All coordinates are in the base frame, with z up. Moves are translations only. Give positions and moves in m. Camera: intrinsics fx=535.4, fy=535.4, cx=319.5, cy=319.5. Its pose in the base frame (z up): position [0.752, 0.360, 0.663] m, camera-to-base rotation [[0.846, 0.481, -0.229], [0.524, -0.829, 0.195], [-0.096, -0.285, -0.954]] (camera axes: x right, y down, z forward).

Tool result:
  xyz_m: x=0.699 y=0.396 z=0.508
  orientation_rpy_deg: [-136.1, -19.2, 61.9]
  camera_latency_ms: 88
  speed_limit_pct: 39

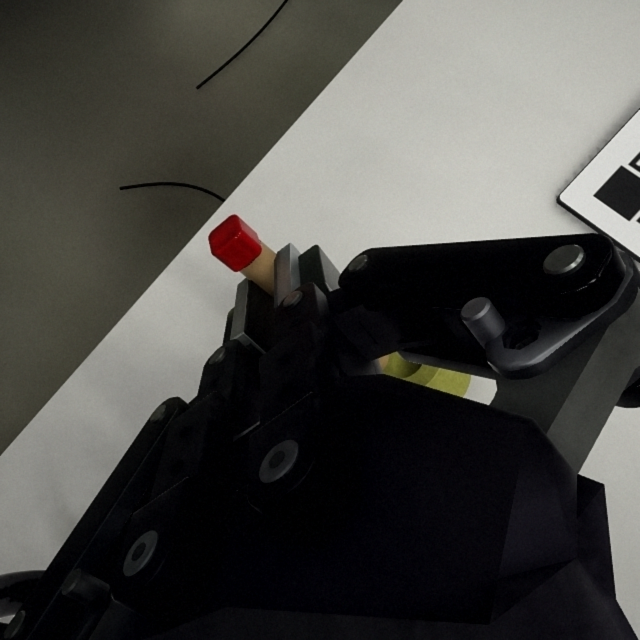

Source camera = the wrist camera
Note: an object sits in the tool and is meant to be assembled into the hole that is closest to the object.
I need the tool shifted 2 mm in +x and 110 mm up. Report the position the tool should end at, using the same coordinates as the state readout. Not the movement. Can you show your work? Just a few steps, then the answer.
Now at x=0.699 y=0.396 z=0.508
Move by x=0.002 y=0.000 z=0.110
x: 0.699 + 0.002 = 0.701
y: 0.396 + 0.000 = 0.396
z: 0.508 + 0.110 = 0.618
Final answer: x=0.701 y=0.396 z=0.618
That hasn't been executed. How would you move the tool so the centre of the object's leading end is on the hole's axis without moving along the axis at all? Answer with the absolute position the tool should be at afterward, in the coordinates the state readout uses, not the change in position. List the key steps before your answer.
Now at x=0.699 y=0.396 z=0.508
Move by x=0.001 y=0.008 z=0.001
x: 0.699 + 0.001 = 0.700
y: 0.396 + 0.008 = 0.404
z: 0.508 + 0.001 = 0.509
Final answer: x=0.700 y=0.404 z=0.509
